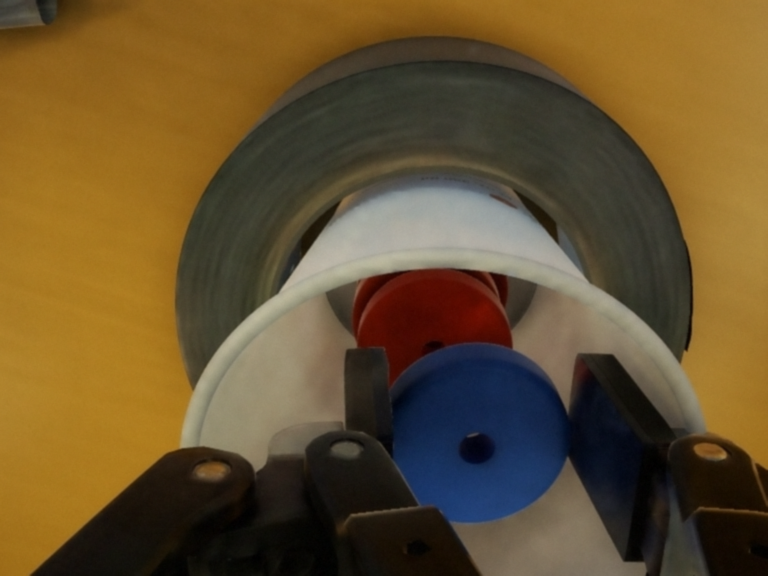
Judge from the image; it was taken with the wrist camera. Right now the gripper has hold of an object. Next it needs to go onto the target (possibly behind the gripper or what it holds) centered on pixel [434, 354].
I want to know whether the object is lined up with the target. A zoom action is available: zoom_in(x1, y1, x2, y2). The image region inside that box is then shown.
zoom_in(210, 156, 630, 576)
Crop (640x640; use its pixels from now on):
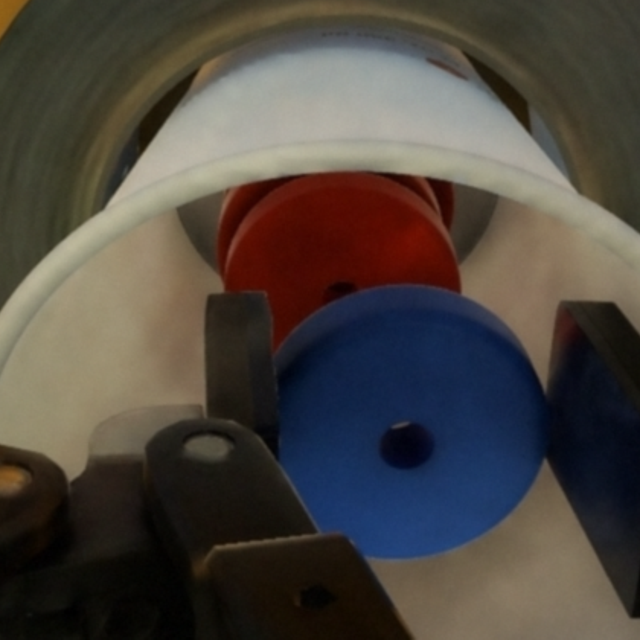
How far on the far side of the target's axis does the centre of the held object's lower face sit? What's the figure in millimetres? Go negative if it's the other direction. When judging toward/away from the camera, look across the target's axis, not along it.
-0.8
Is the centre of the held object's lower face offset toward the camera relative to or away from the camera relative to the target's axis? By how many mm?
0.8 mm toward
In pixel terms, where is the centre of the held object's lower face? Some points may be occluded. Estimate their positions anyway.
(395,404)
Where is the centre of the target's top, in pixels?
(342,301)
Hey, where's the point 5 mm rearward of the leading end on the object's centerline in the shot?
(401,425)
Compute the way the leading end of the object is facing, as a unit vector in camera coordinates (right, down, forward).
[-0.05, -0.39, 0.92]
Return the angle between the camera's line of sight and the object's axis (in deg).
33
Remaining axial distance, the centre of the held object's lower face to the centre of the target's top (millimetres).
31.4 mm
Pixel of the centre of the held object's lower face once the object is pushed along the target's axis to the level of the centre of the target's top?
(382,293)
